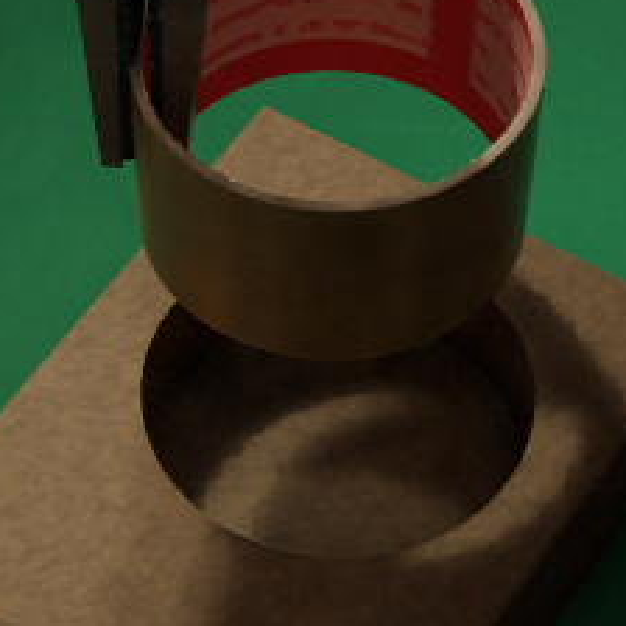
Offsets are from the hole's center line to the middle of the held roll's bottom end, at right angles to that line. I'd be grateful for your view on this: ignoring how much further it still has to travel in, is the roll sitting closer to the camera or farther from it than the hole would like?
farther
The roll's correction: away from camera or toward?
Toward the camera.
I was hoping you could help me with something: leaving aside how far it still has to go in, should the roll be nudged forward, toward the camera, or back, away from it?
forward
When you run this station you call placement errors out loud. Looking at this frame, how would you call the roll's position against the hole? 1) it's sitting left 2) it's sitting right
1
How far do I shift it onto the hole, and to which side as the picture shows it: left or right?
2.2 mm to the right
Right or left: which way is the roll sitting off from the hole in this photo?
left
